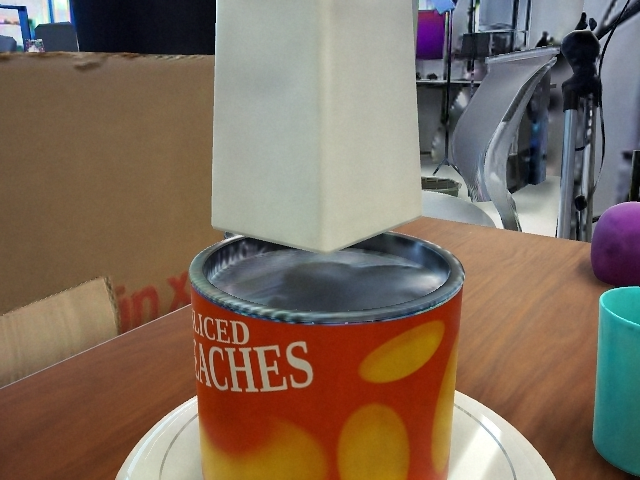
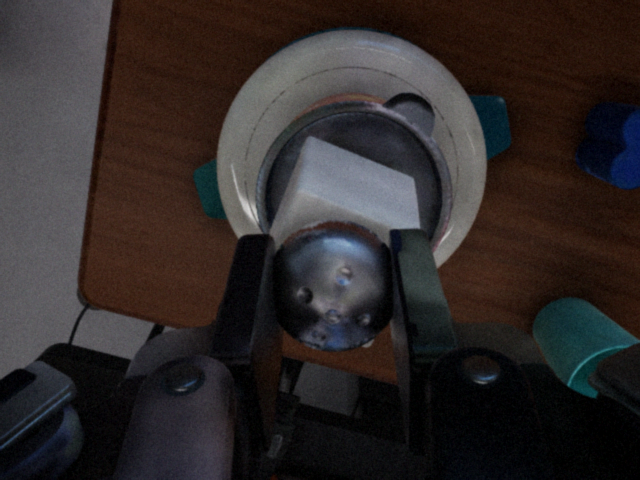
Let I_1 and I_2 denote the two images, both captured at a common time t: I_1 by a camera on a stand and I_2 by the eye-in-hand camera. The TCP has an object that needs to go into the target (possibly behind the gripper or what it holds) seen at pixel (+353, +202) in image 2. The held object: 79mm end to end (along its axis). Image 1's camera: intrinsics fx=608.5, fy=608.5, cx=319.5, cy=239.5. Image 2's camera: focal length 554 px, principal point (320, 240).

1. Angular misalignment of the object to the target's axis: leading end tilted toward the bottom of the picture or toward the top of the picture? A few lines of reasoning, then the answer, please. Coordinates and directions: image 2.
Leading end at (339, 208)
50 mm back along its center line: (336, 256)
If it were straight, that would be at (337, 264)
The difference has a component of 8.3 px toward the top of the picture
At about 4.18 px/mm, that's 8.3 / 4.18 = 2.0 mm
Its tail end leans asin(2.0 / 50) = 2° that way, so its leading end points toward the bottom of the picture
Answer: down
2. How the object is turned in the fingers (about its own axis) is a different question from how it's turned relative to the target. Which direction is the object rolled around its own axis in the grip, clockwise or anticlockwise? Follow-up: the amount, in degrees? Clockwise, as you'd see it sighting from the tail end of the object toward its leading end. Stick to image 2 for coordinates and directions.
clockwise, 25°
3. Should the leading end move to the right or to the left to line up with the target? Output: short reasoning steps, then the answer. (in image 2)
Leading end at (339, 208), target at (353, 202)
Gap along the axis ≈ 10.2 mm
Pushed straight in, it lands at (340, 200)
Its miss has a component of 13.0 px to the left
Scale that way ≈ 3.05 px/mm
Offset = 13.0 / 3.05 = 4.3 mm
Answer: right
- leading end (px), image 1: (318, 224)
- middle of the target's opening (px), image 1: (326, 261)
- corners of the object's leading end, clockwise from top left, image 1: (208, 230), (312, 200), (425, 218), (326, 258)
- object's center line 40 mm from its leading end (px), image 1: (311, 40)
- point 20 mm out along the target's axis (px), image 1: (327, 178)
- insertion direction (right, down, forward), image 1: [-0.01, 0.96, 0.29]
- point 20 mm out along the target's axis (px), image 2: (353, 218)
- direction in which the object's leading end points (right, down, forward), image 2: [0.05, -0.27, 0.96]
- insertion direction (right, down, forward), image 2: [0.05, -0.31, 0.95]
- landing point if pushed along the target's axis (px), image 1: (318, 266)
